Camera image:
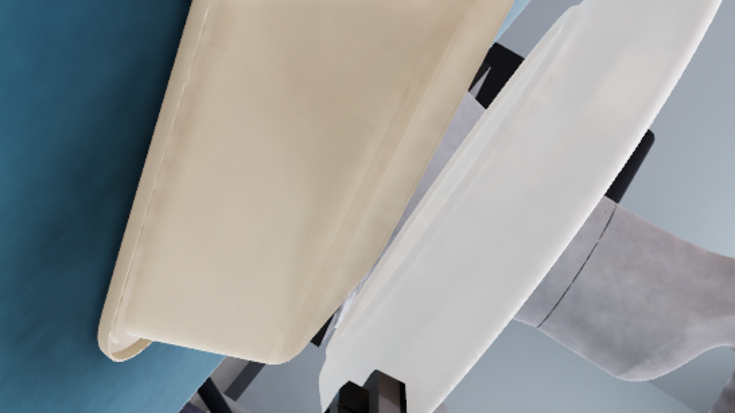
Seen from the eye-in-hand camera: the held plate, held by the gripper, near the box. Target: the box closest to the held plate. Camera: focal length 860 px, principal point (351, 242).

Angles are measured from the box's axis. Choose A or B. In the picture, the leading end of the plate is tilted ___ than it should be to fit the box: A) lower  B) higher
B

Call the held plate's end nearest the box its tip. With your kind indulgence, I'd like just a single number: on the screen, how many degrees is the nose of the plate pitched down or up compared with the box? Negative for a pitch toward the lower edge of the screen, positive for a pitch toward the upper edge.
+4°

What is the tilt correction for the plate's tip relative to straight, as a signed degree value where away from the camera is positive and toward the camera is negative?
+8°

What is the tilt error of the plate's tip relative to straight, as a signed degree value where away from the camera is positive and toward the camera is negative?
-8°

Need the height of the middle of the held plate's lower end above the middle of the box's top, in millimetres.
11.2 mm

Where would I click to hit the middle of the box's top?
(411, 165)

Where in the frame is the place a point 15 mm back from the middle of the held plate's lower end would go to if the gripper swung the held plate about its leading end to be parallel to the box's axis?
(485, 209)

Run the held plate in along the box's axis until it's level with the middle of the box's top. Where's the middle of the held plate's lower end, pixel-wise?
(411, 164)

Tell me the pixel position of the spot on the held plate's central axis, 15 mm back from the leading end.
(483, 211)

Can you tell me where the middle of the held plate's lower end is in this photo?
(442, 183)

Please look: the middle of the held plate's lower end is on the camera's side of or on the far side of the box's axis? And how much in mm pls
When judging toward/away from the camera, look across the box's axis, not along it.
Can't tell exactly from this view: somewhere between 5.0 mm to the camera's side and 9.0 mm to the far side. I'd look again from closer, or from another side.

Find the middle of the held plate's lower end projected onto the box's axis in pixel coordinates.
(442, 184)

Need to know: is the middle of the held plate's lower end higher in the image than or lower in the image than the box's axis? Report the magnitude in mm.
higher, 0.3 mm

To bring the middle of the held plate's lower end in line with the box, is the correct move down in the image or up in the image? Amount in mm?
down, 0.3 mm

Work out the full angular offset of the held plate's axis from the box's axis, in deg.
9 degrees

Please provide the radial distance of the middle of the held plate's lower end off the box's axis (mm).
0.4 mm
